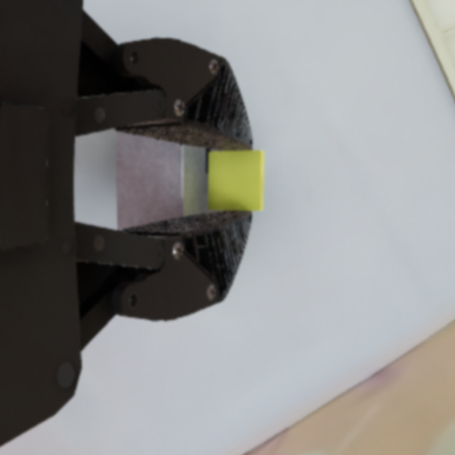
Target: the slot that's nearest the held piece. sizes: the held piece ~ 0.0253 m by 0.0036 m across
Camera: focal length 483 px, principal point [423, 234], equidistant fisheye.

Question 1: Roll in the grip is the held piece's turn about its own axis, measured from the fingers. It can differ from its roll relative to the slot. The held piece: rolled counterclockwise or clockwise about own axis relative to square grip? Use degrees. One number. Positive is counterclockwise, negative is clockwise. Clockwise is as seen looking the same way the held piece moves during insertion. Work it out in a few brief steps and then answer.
Across its leading end, its midline runs from [210, 209] to [211, 151]
Square in the fingers, that would run from [210, 209] to [210, 151]
So it's rolled about 1° clockwise
So: -1

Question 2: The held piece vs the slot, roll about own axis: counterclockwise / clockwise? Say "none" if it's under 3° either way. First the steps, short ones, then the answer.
Across its leading end, its midline runs from [210, 209] to [211, 151]
Matched to the slot, that would run from [210, 209] to [210, 151]
So it's rolled about 1° clockwise
So: none

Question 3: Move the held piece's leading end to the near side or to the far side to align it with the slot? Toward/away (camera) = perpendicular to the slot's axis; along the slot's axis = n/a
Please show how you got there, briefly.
Leading end at [210, 180], slot at [208, 144]
Gap along the axis ≈ 4.0 mm
Pushed straight in, it lands at [202, 181]
Its miss has a component of 6.6 px to the near side
Scale that way ≈ 1.07 px/mm
Offset = 6.6 / 1.07 = 6.2 mm
So: far side

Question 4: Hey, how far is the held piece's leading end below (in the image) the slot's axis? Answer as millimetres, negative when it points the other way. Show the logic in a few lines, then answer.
Leading end at [210, 180], slot at [208, 144]
Gap along the axis ≈ 4.0 mm
Pushed straight in, it lands at [202, 181]
Its miss has a component of 36.8 px toward the bottom of the picture
Scale that way ≈ 2.25 px/mm
Offset = 36.8 / 2.25 = 16.4 mm
So: 16.4

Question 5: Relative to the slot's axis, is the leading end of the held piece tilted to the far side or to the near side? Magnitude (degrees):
1° to the far side
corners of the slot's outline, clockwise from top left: [206, 114], [211, 115], [210, 173], [205, 173]
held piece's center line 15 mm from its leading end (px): [240, 180]
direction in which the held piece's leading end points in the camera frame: [-1.00, -0.03, 0.08]
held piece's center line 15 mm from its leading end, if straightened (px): [240, 180]
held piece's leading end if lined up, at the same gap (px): [215, 143]
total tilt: 1°
